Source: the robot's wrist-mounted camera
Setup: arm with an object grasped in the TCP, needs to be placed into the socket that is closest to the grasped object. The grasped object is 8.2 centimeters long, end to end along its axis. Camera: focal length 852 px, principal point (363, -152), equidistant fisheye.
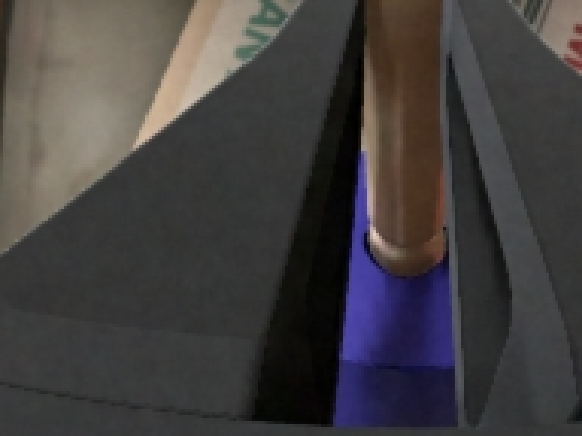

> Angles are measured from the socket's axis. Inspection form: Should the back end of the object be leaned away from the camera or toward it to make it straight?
The back end should be leaned 6.3° away from the camera.

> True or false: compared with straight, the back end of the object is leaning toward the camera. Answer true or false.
true

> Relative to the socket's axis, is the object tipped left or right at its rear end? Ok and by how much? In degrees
5.7° left

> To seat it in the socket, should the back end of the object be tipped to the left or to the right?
right

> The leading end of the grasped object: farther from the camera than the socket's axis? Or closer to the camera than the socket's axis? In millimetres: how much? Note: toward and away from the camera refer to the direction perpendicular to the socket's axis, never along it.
2.7 mm closer

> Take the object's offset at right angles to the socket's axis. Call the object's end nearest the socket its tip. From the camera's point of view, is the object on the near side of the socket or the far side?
The near side.
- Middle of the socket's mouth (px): (403, 246)
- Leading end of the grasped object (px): (406, 247)
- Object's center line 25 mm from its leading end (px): (405, 163)
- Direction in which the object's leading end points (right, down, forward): [0.04, 0.89, 0.45]
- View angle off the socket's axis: 42.3°
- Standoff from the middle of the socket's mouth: 3.0 mm
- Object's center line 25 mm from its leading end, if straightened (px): (421, 154)
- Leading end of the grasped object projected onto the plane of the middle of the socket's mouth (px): (404, 257)
